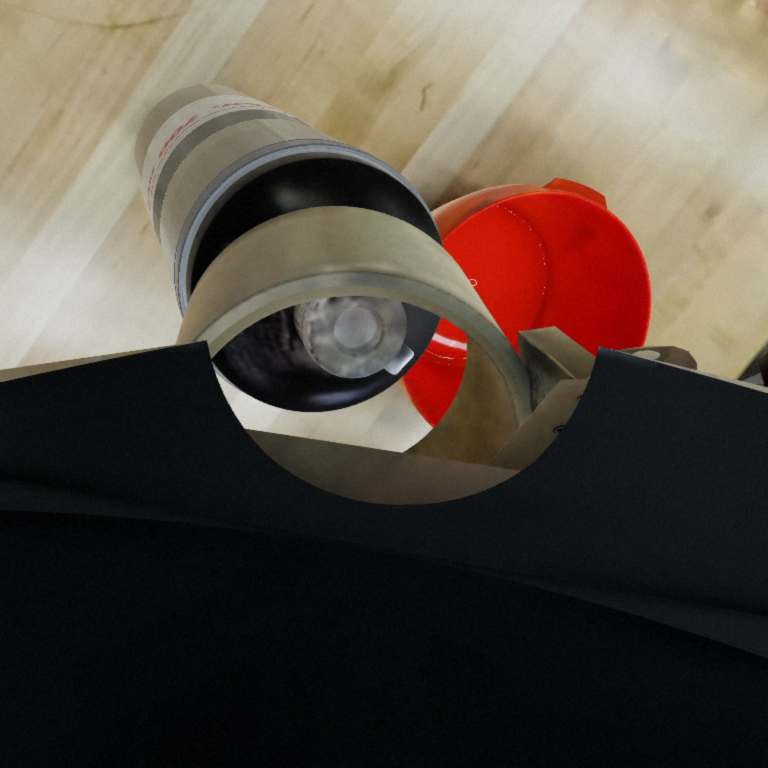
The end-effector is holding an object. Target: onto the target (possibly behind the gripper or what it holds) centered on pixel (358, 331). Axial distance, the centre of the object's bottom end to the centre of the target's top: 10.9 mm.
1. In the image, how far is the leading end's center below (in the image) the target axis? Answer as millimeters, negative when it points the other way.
0.8
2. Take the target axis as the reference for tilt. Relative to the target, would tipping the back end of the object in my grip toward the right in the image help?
Yes
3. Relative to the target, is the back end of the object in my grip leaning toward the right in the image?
No
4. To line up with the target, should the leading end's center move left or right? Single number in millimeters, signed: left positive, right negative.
-8.3
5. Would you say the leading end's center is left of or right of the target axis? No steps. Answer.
left
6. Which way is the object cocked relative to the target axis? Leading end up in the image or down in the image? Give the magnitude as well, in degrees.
1° up
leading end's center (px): (335, 355)
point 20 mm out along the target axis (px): (385, 362)
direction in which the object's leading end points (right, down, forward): [-0.11, -0.40, 0.91]
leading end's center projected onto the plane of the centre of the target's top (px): (323, 338)
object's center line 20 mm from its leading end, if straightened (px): (361, 391)
